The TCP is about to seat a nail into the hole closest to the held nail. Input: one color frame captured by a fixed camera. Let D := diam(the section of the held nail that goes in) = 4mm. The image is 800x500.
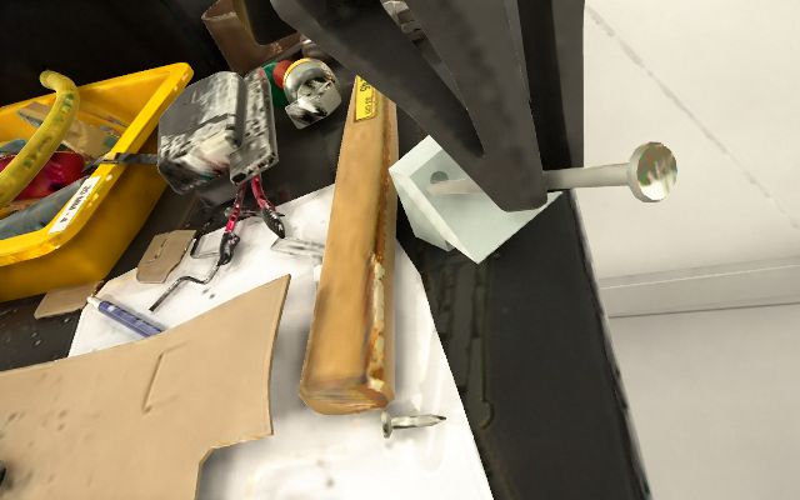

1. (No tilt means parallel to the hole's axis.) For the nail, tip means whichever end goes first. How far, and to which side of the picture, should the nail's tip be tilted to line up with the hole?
12.5° to the right

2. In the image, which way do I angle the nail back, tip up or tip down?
Tip up

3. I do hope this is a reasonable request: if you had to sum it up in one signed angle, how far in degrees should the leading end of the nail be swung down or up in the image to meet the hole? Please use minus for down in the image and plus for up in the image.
+6.5°

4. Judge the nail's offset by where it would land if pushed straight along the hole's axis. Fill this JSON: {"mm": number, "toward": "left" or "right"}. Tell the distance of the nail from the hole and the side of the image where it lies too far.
{"mm": 4.0, "toward": "left"}

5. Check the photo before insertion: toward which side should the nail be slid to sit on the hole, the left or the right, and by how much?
The right, 4.0 mm

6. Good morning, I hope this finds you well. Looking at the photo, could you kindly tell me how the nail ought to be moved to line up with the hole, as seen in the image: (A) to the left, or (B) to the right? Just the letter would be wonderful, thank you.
B

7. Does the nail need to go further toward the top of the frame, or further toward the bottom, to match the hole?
Further toward the top

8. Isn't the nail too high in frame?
No

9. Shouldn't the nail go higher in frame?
Yes
